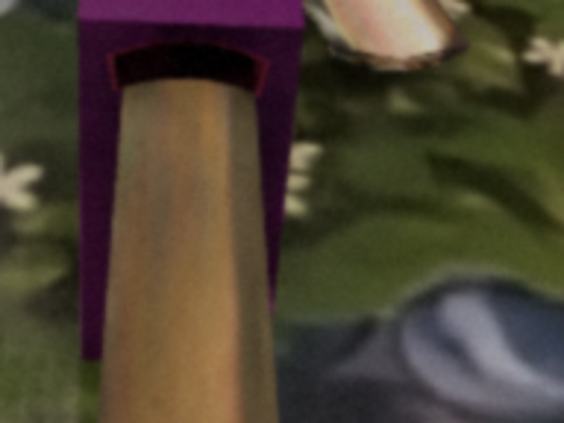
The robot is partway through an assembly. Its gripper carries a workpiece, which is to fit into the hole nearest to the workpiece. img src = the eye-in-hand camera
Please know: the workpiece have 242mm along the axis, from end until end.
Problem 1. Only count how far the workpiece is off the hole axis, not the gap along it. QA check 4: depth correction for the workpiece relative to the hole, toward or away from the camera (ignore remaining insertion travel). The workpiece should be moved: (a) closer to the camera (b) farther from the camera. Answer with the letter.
a
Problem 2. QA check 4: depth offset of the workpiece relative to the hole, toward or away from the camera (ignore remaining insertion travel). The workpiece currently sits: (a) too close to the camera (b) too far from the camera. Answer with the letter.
b
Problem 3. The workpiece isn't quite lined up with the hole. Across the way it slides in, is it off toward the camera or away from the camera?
away
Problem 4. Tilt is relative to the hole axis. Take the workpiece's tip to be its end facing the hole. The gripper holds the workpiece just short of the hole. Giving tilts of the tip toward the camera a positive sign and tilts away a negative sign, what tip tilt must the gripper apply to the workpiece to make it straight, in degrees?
+5°
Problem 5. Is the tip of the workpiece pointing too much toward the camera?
No
